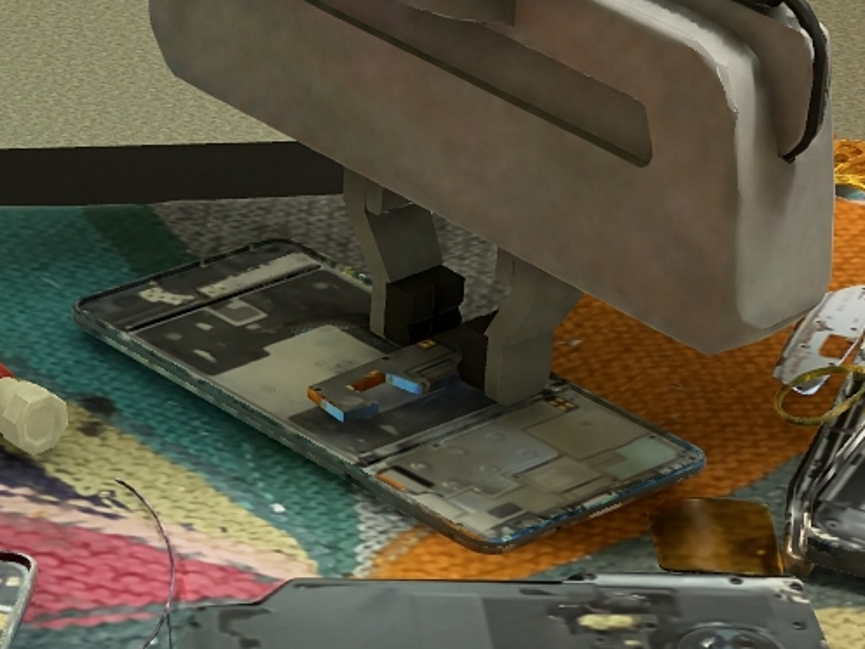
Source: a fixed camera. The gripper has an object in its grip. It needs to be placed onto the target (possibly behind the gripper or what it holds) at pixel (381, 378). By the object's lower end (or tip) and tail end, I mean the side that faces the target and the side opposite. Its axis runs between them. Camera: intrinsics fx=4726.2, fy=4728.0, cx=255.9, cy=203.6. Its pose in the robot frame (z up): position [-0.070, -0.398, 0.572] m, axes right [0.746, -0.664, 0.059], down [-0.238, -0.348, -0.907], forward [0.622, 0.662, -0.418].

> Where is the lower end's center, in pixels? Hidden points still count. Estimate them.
(424, 371)
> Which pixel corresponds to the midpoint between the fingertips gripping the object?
(457, 368)
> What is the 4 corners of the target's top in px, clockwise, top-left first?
(59, 303), (286, 229), (718, 457), (489, 548)
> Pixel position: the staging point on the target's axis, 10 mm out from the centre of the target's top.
(384, 341)
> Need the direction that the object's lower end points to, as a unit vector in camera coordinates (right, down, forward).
[-0.04, 0.90, 0.44]
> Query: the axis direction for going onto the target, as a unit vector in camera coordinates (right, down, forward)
[-0.06, 0.91, 0.42]
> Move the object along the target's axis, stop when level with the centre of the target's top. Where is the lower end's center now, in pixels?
(423, 384)
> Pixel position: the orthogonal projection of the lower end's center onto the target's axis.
(382, 366)
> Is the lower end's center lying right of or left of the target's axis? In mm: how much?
Right, 10.2 mm
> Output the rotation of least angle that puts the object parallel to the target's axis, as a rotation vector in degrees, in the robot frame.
[0, 2, 0]
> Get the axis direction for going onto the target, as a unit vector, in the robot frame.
[0.00, 0.00, -1.00]
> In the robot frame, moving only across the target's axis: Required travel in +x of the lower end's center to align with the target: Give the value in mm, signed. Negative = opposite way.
-6.3
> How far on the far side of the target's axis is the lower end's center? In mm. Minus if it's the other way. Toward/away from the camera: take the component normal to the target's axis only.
-1.2
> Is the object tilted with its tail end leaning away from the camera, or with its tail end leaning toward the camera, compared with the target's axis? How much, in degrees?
Toward, 1°
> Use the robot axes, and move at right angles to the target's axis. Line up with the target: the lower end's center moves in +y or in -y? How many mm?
+y, 8.1 mm
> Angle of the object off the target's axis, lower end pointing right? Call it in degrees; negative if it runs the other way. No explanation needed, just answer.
1
